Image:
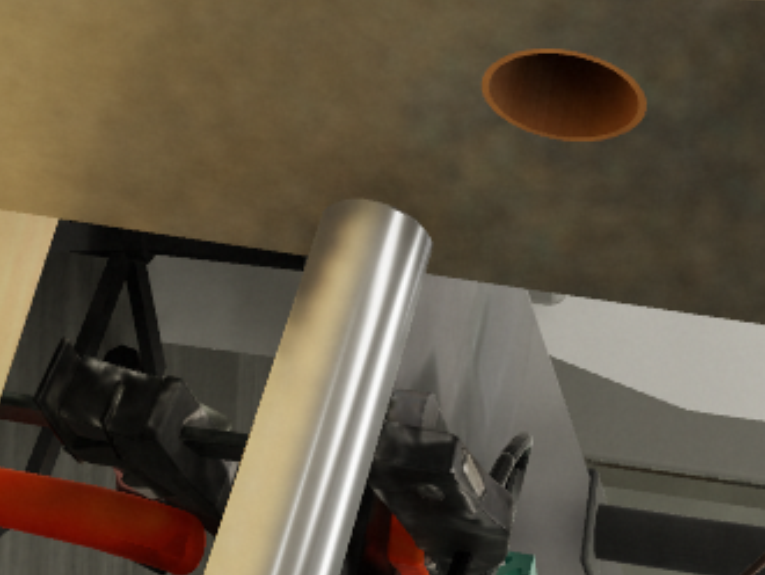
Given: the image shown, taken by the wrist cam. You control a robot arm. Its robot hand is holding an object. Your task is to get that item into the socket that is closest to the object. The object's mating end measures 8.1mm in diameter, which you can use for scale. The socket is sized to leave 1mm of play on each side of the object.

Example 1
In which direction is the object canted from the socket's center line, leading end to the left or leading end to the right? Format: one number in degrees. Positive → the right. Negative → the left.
4
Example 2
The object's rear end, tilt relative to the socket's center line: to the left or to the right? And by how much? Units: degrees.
Left, 4°
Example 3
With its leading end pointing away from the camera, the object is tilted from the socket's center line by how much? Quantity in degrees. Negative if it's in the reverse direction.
-1
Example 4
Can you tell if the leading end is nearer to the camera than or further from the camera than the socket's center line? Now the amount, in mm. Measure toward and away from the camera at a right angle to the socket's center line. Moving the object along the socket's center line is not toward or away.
Further, 8 mm
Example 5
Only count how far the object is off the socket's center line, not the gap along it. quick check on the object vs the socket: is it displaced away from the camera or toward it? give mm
away from the camera, 8 mm
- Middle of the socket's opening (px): (562,96)
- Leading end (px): (378,225)
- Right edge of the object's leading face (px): (434,241)
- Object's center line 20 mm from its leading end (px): (297,494)
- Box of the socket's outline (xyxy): [488, 53, 638, 137]
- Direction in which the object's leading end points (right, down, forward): [0.32, -0.76, 0.56]
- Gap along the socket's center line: 9 mm
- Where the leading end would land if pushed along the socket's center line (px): (402,121)
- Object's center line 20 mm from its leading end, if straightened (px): (316,498)
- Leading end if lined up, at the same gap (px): (544,206)
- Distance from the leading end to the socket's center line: 13 mm
